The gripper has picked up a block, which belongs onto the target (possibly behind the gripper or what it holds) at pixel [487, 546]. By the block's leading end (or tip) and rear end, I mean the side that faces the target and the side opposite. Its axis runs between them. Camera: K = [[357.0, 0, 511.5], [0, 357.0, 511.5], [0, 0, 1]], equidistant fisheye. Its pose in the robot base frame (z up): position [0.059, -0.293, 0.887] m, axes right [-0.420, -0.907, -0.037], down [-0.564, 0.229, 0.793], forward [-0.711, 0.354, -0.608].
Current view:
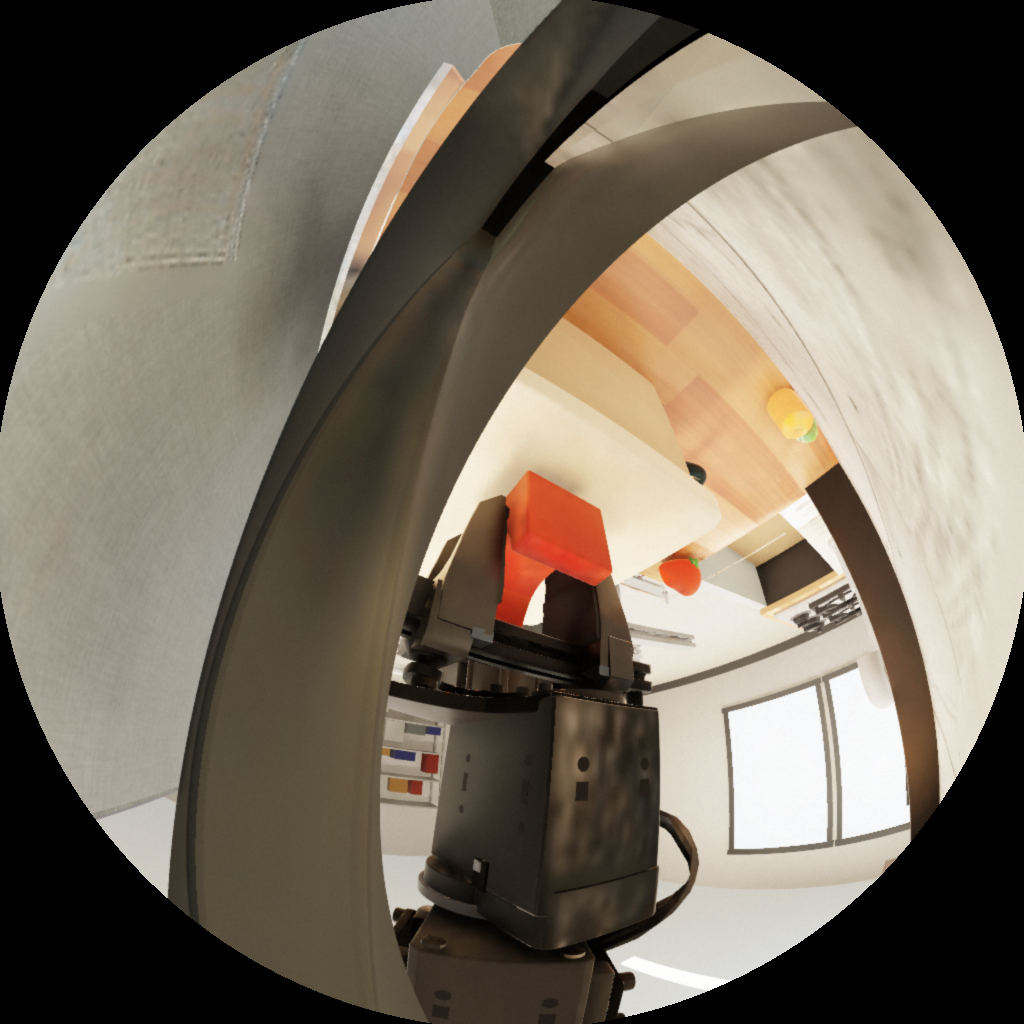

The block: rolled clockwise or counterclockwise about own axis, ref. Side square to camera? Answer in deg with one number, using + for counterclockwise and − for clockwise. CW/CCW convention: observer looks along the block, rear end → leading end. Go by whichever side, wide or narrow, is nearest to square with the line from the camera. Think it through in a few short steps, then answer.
Across its leading end, its midline runs from (481, 525) to (549, 556)
Square to the camera, that would run from (477, 539) to (557, 543)
So it's rolled about 31° clockwise
Answer: -31
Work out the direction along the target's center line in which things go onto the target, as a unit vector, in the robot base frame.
[0.00, 0.00, -1.00]
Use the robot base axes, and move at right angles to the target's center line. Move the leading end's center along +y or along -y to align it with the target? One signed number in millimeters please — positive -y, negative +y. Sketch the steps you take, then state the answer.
Move right ≈ -11.7 mm, along [-0.47, -0.88, 0.00]
Move farther from the camera ≈ 19.2 mm, along [-0.88, 0.47, 0.00]
y: -11.7 × -0.88 + 19.2 × 0.47 = 19.3 mm
Answer: -19.3
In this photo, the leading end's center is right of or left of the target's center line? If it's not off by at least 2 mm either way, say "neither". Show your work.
Leading end at (517, 541), target at (487, 546)
Gap along the axis ≈ 9.1 mm
Pushed straight on, it lands at (517, 521)
Its miss has a component of 28.7 px right
Scale that way ≈ 2.45 px/mm
Offset = 28.7 / 2.45 = 11.7 mm
Answer: right
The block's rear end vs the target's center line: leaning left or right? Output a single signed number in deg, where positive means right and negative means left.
-1
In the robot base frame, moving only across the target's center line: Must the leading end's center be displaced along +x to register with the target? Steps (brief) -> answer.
Move right ≈ -11.7 mm, along [-0.47, -0.88, 0.00]
Move farther from the camera ≈ 19.2 mm, along [-0.88, 0.47, 0.00]
x: -11.7 × -0.47 + 19.2 × -0.88 = -11.4 mm
Answer: no
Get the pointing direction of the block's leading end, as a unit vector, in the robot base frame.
[-0.16, 0.07, -0.98]
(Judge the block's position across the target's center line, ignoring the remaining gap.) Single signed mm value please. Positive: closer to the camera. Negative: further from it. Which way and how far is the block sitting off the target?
19.2
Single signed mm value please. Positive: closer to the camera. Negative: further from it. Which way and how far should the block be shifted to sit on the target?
-19.2
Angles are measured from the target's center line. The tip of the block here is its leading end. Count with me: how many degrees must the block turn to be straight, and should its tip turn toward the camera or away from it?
10 degrees, toward the camera.
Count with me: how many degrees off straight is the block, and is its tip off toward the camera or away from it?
10 degrees, away from the camera.
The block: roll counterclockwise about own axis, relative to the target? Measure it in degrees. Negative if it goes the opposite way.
0
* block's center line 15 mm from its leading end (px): (516, 573)
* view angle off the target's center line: 58°
